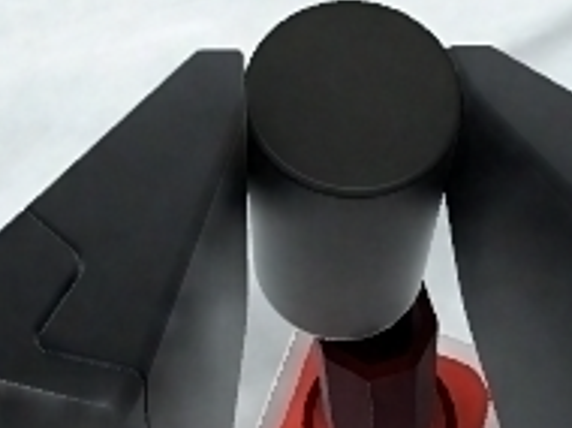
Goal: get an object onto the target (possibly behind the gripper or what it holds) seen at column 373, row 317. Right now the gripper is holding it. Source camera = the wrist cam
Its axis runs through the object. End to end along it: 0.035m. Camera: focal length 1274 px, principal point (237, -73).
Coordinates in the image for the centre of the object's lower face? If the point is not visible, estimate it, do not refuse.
(338, 255)
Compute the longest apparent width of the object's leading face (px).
173 px
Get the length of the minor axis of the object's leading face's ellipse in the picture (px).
164 px
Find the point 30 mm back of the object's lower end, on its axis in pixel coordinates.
(349, 118)
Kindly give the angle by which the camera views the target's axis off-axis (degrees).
22 degrees
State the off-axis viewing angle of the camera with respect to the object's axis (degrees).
21 degrees
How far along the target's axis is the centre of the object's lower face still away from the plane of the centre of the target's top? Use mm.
6 mm
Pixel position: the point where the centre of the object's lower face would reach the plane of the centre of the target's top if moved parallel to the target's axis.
(341, 281)
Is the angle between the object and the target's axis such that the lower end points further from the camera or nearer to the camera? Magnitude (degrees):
further, 4 degrees
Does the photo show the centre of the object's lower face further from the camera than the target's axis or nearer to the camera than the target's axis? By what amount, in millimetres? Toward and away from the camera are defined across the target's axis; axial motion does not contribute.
further, 4 mm
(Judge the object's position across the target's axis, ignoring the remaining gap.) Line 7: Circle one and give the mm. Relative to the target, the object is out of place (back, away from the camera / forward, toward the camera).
Back, away from the camera, 4 mm
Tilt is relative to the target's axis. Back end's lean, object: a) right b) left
a
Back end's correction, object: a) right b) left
b
